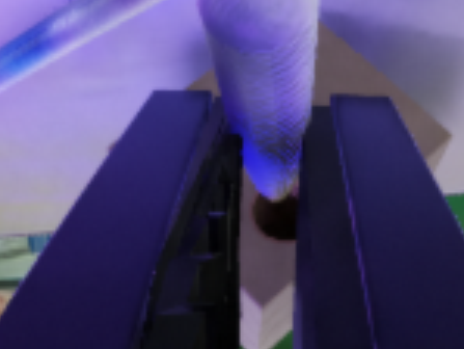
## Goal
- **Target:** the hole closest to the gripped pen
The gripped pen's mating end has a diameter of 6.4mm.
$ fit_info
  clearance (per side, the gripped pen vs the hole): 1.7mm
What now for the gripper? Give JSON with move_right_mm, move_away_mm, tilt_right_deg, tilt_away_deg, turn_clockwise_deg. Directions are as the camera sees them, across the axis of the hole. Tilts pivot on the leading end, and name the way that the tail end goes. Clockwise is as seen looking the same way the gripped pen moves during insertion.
{"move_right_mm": 1.7, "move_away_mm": 1.0, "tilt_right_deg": 2, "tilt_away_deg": 13, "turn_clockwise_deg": 0}
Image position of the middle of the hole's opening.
(284, 211)
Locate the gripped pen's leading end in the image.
(276, 191)
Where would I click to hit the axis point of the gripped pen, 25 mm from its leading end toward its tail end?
(272, 143)
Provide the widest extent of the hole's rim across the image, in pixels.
64
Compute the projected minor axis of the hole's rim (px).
57
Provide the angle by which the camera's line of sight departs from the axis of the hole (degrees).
24
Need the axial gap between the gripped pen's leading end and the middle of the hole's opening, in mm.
8.8
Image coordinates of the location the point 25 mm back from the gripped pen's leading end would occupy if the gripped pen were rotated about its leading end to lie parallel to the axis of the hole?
(286, 97)
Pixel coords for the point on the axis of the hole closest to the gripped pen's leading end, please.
(288, 186)
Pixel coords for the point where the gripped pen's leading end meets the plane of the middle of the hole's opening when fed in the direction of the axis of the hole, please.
(273, 215)
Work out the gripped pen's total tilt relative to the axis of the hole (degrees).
13
